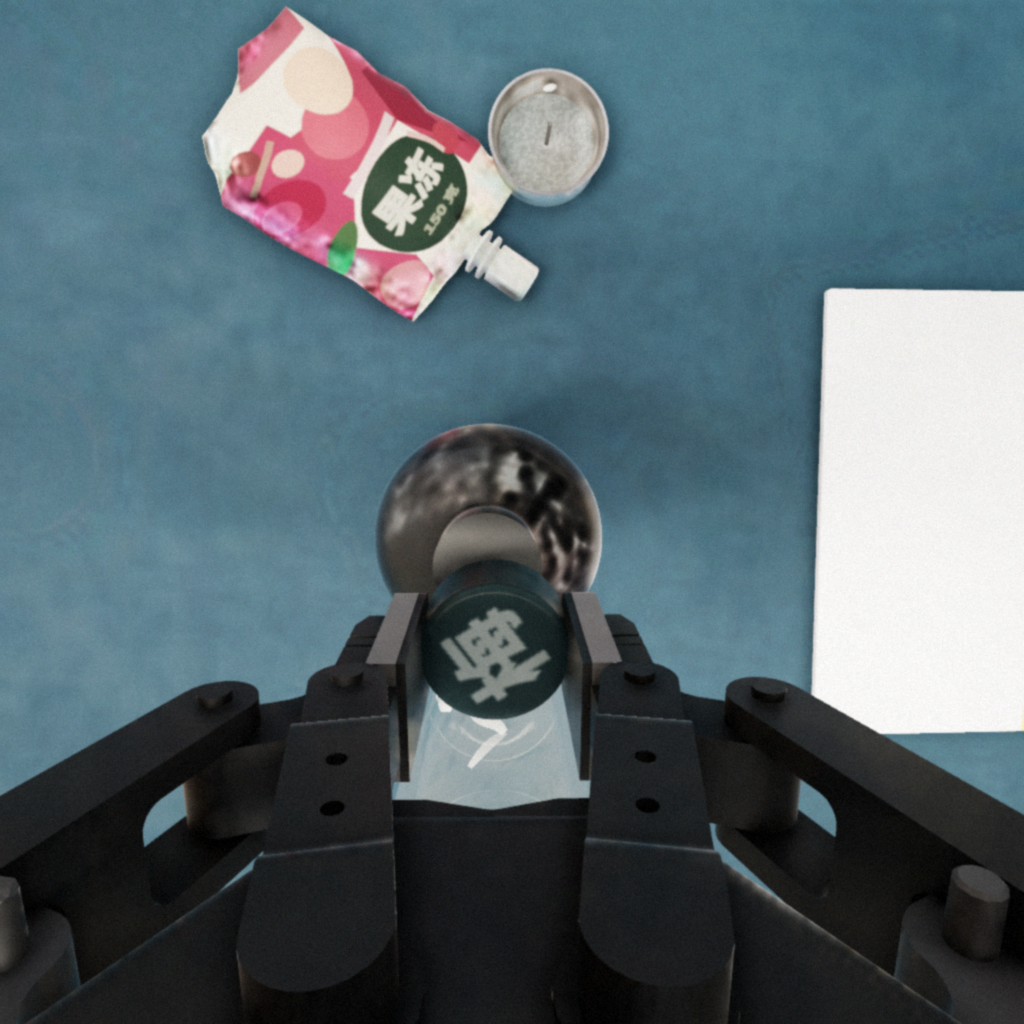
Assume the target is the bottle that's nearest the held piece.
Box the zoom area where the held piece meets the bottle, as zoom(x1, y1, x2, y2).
zoom(340, 430, 660, 750)
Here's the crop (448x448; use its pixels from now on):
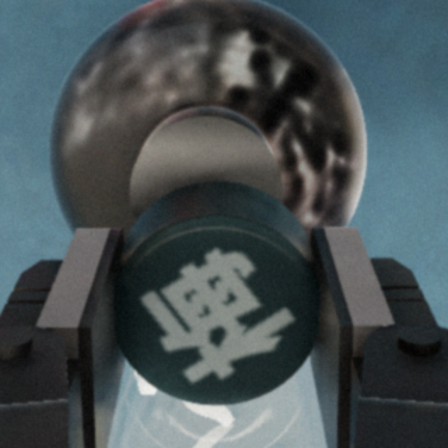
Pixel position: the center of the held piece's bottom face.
(217, 270)
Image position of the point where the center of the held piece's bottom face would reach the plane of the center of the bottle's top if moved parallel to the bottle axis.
(217, 264)
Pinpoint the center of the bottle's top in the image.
(206, 192)
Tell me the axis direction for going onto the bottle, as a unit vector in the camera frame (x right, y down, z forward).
[-0.03, -0.10, 0.99]
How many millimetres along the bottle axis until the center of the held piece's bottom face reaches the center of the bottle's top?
Unclear from nearly end-on: roughly 0 to 15 mm. A look from the side would help.
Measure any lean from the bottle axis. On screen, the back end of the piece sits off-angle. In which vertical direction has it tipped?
Down
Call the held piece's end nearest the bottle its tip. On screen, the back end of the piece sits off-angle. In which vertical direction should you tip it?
Up
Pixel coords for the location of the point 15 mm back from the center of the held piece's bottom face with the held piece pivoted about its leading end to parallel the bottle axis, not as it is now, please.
(218, 297)
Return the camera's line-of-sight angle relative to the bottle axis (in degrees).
10 deg
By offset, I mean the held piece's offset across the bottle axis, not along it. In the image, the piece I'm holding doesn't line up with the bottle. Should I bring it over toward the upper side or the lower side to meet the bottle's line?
upper
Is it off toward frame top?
No
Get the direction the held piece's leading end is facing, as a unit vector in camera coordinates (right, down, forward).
[-0.01, -0.29, 0.96]
